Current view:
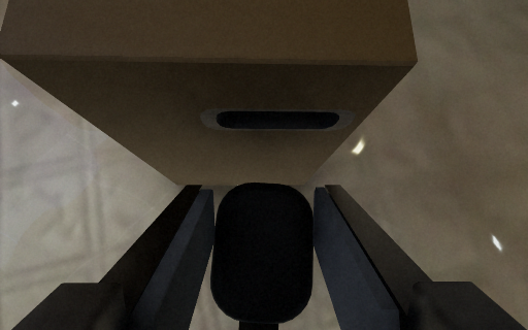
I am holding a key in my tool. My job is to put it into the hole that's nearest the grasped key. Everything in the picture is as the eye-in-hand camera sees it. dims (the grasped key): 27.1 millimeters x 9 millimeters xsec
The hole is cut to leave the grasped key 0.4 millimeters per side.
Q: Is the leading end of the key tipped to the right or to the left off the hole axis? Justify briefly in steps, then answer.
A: Leading end at [267, 183]
30 mm back along its center line: [260, 296]
If it were straight, that would be at [268, 296]
The difference has a component of 8.1 px to the left
At about 3.83 px/mm, that's 8.1 / 3.83 = 2.1 mm
Its rear end leans asin(2.1 / 30) = 4° that way, so its leading end points to the right
Final answer: right
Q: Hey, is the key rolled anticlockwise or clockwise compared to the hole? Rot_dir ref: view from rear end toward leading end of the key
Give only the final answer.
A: anticlockwise
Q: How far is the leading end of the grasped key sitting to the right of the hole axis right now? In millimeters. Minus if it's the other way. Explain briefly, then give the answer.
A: Leading end at [267, 183], hole at [277, 120]
Gap along the axis ≈ 10.7 mm
Pushed straight in, it lands at [266, 148]
Its miss has a component of 11.1 px to the left
Scale that way ≈ 3.8 px/mm
Offset = 11.1 / 3.8 = 2.9 mm
Final answer: -2.9
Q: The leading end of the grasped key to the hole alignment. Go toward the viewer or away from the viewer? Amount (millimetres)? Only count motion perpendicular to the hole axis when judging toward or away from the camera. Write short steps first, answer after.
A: Leading end at [267, 183], hole at [277, 120]
Gap along the axis ≈ 10.7 mm
Pushed straight in, it lands at [266, 148]
Its miss has a component of 26.6 px away from the viewer
Scale that way ≈ 1.34 px/mm
Offset = 26.6 / 1.34 = 19.9 mm
Final answer: 19.9 mm toward
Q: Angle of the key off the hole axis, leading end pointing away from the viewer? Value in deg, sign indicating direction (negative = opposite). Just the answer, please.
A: -1
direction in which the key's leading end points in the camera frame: [0.06, -0.97, 0.24]
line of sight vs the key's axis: 80°
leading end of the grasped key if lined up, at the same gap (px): [278, 166]
